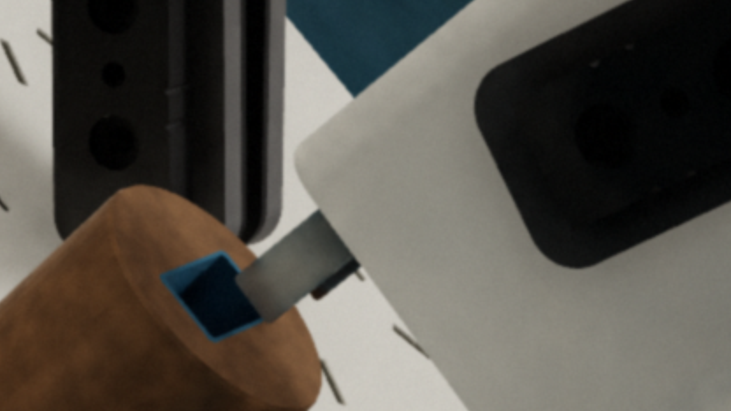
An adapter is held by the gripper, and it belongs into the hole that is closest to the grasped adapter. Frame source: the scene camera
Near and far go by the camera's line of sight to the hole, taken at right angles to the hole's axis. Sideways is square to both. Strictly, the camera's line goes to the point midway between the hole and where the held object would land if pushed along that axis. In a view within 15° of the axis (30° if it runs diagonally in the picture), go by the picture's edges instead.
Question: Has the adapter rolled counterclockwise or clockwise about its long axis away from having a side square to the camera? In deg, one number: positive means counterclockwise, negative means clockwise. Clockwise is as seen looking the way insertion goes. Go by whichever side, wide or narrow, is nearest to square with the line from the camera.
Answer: -6
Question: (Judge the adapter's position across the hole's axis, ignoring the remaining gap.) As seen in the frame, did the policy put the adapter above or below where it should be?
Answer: Below
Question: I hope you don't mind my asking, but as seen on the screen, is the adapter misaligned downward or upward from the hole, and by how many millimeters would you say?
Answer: Downward, 4 mm
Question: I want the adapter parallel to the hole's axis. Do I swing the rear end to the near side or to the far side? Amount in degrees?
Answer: 3° to the far side
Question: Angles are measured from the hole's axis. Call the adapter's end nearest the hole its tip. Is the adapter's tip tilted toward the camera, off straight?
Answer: No.
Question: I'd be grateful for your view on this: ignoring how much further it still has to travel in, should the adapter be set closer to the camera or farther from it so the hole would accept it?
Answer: closer
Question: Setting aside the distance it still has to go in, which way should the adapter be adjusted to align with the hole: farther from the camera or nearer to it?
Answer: Nearer
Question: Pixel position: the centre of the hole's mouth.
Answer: [218, 295]
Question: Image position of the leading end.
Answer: [275, 289]
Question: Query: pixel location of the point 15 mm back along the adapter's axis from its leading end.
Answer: [375, 209]
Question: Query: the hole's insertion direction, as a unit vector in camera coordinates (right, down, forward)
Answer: [-0.67, 0.61, 0.42]
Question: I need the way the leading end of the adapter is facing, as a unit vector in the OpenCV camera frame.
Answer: [-0.68, 0.56, 0.47]
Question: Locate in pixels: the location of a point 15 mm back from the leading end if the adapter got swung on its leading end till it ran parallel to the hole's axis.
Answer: [373, 201]
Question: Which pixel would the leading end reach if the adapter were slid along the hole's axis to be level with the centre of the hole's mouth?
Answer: [246, 316]
